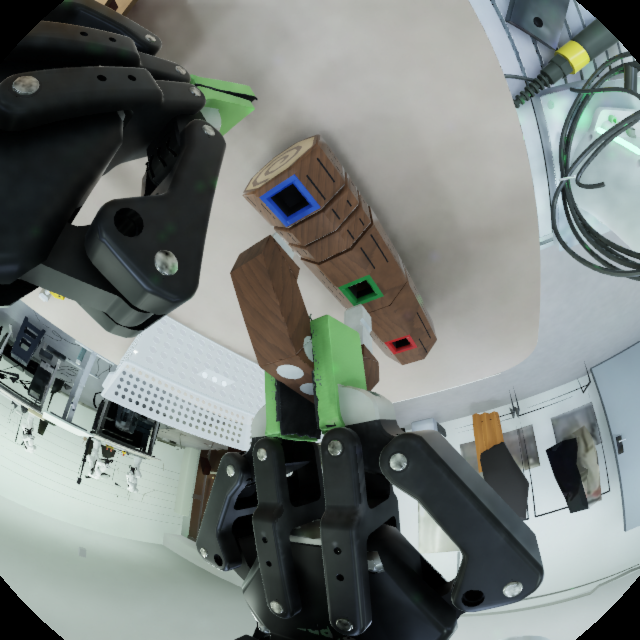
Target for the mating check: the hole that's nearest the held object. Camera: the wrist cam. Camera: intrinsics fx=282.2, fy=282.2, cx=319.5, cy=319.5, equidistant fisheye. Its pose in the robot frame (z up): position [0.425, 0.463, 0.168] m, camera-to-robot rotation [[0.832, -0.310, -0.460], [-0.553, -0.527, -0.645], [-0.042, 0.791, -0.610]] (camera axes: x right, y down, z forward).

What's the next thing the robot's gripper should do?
Swing the held object's back end 5 deg farther from the camera, pivoting on its leading end. Move the held object 3 mm right and 5 mm closer to the camera. Then push it straight in.
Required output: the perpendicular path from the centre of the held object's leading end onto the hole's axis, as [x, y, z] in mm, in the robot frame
[4.7, 3.2, 0.0]
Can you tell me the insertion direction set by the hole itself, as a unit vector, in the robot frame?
[0.00, 0.00, -1.00]
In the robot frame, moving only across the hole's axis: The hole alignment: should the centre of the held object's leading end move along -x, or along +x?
+x
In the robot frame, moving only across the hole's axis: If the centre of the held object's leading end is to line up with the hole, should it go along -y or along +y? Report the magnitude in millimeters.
+y, 3 mm
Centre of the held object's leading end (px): (357, 310)
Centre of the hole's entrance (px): (361, 291)
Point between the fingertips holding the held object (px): (308, 335)
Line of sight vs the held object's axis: 46 deg
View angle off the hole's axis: 47 deg
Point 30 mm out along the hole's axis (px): (364, 332)
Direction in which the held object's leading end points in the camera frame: [0.09, -0.74, 0.67]
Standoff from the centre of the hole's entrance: 10 mm
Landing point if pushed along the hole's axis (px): (357, 297)
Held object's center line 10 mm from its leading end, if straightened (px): (358, 323)
